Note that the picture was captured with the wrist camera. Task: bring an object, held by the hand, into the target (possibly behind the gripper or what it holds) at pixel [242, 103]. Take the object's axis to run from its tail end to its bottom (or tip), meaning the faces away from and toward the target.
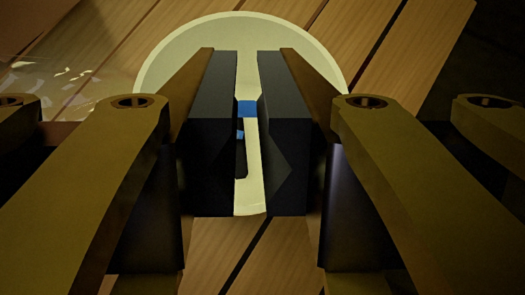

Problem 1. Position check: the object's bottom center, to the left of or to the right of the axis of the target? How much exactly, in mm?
1.8 mm right
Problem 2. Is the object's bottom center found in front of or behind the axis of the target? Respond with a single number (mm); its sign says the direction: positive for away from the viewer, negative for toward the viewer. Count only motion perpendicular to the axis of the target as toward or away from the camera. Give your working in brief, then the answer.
Bottom at [246, 110], target at [242, 103]
Gap along the axis ≈ 31.0 mm
Pushed straight in, it lands at [244, 139]
Its miss has a component of 35.6 px toward the viewer
Scale that way ≈ 2.16 px/mm
Offset = 35.6 / 2.16 = 16.5 mm
Answer: -16.5
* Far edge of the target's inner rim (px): [248, 16]
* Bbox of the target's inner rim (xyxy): [138, 16, 343, 204]
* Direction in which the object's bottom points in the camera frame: [-0.05, 0.20, 0.98]
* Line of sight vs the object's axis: 17°
